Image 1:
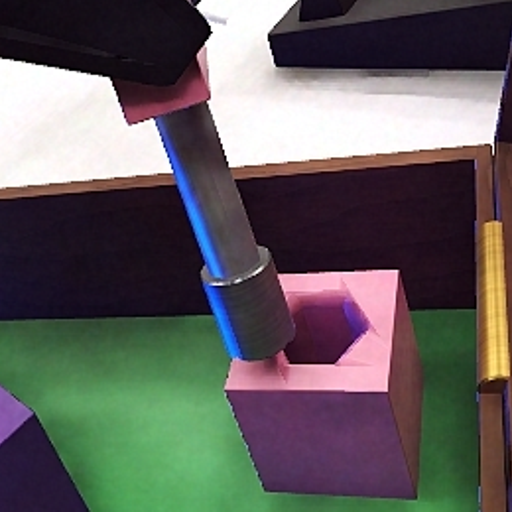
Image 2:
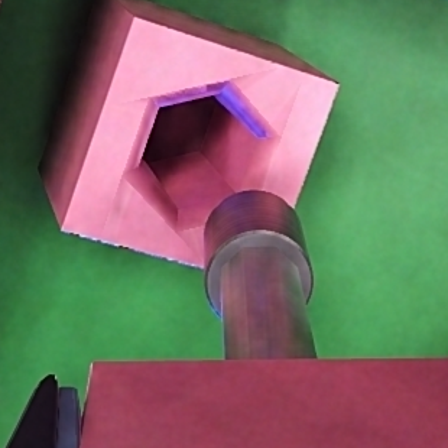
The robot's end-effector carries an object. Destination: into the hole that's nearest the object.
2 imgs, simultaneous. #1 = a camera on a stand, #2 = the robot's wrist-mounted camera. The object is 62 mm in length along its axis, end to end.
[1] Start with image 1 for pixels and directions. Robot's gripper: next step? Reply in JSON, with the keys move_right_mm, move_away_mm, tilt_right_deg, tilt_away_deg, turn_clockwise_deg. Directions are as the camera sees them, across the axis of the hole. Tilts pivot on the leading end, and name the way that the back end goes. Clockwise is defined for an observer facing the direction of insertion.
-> {"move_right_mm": 8.7, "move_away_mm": 4.2, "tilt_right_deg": 0, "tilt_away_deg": -12, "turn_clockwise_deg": 0}
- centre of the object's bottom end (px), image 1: (261, 339)
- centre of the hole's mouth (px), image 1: (314, 326)
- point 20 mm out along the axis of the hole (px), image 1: (285, 233)
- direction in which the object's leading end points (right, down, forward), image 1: [0.31, 0.92, 0.25]
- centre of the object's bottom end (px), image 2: (253, 236)
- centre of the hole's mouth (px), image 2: (202, 156)
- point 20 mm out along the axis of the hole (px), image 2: (246, 207)
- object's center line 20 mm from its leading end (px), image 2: (262, 305)
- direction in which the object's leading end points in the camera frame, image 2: [-0.04, -0.26, 0.97]
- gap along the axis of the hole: 4.9 mm
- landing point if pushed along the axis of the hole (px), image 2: (242, 223)
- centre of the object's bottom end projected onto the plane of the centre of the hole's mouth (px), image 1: (269, 361)

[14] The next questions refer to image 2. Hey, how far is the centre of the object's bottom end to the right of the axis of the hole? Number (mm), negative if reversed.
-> 4.7

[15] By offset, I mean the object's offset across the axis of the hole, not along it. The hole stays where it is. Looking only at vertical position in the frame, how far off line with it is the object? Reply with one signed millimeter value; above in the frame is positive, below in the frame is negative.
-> -8.5 mm

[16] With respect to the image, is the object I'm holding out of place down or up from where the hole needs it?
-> down

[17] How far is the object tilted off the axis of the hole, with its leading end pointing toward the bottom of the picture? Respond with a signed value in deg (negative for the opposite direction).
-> -1

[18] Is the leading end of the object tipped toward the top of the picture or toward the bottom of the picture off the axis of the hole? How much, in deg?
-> up, 1 degree

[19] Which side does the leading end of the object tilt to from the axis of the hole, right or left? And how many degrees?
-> right, 12 degrees

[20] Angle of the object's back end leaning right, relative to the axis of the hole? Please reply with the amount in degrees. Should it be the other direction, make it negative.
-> -12
